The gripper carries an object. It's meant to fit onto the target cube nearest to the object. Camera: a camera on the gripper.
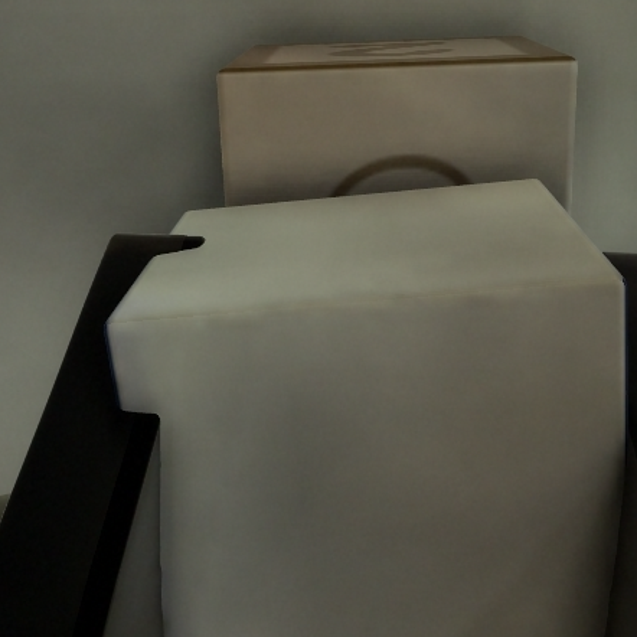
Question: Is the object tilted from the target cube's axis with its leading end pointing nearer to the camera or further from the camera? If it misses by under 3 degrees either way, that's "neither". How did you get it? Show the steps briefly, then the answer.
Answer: Leading end at (374,361)
30 mm back along its center line: (381,532)
If it were straight, that would be at (380,533)
The difference has a component of 0.9 px nearer to the camera
At about 14.4 px/mm, that's 0.9 / 14.4 = 0.1 mm
Its tail end leans asin(0.1 / 30) = 0° that way
=> neither
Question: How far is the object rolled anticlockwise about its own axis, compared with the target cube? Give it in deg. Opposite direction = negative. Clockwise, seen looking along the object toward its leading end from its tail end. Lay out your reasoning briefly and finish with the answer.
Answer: Across its leading end, its midline runs from (205,375) to (546,347)
Matched to the target cube, that would run from (204,365) to (546,357)
So it's rolled about 4° anticlockwise
=> 4
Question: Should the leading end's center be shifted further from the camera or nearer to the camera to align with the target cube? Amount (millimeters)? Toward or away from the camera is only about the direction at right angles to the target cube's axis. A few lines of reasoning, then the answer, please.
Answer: Leading end at (374,361), target cube at (397,240)
Gap along the axis ≈ 2.9 mm
Pushed straight on, it lands at (373,350)
Its miss has a component of 107.5 px further from the camera
Scale that way ≈ 10.74 px/mm
Offset = 107.5 / 10.74 = 10.0 mm
=> 10.0 mm nearer
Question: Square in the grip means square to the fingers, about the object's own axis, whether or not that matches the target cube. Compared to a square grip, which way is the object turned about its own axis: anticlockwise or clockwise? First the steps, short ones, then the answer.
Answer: Across its leading end, its midline runs from (205,375) to (546,347)
Square in the fingers, that would run from (204,355) to (545,367)
So it's rolled about 7° anticlockwise
=> anticlockwise
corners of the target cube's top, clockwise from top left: (213,67), (581,54), (565,397), (236,403)
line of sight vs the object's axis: 21 degrees
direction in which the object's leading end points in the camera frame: [0.04, -0.33, 0.94]
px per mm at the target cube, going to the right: 11.5
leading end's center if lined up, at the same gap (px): (398,248)
